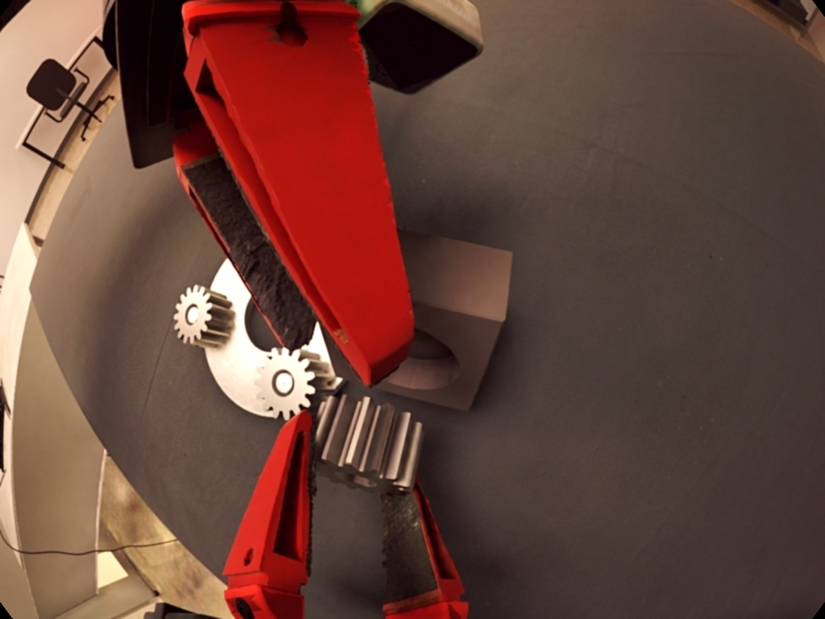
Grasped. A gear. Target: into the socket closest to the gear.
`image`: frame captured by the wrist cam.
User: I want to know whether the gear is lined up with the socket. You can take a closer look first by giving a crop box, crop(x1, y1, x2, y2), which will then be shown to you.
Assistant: crop(280, 260, 540, 520)
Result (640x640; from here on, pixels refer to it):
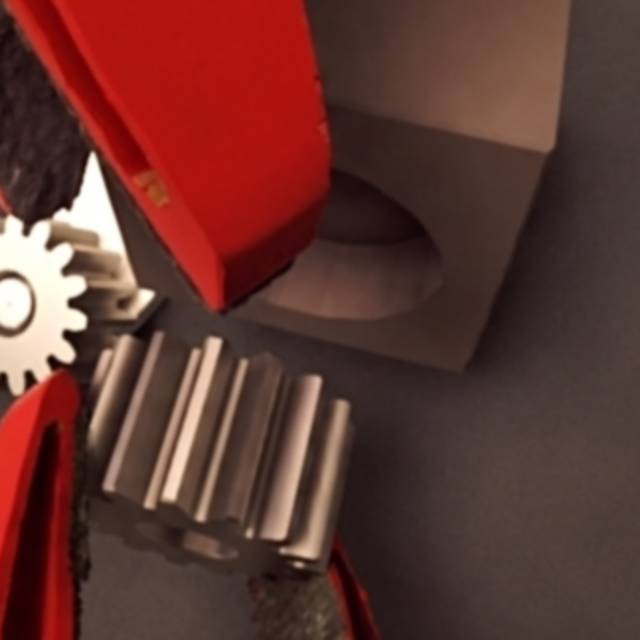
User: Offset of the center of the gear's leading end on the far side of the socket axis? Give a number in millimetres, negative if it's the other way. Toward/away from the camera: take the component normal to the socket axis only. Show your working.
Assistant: Leading end at (227, 396), socket at (296, 244)
Gap along the axis ≈ 19.6 mm
Pushed straight in, it lands at (263, 294)
Its miss has a component of 58.0 px away from the camera
Scale that way ≈ 2.86 px/mm
Offset = 58.0 / 2.86 = 20.3 mm
So: 20.3
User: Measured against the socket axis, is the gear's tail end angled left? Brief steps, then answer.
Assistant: Leading end at (227, 396)
20 mm back along its center line: (194, 510)
If it were straight, that would be at (186, 509)
The difference has a component of 7.8 px right
At about 6.58 px/mm, that's 7.8 / 6.58 = 1.2 mm
Its tail end leans asin(1.2 / 20) = 3° that way, so its leading end points left
So: No
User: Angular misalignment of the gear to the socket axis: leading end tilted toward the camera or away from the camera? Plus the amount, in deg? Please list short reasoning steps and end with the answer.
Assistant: If it were straight, the gear would be seen about 71° from end-on
It's seen about 68° from end-on
Its tail end leans 71 - 68 = 3° toward the camera, so its leading end points away from the camera
So: 3° away
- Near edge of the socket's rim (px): (326, 163)
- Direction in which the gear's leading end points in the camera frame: [0.19, -0.72, 0.66]
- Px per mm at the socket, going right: 6.6
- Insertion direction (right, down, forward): [0.26, -0.74, 0.62]
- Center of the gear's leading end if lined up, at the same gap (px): (257, 358)
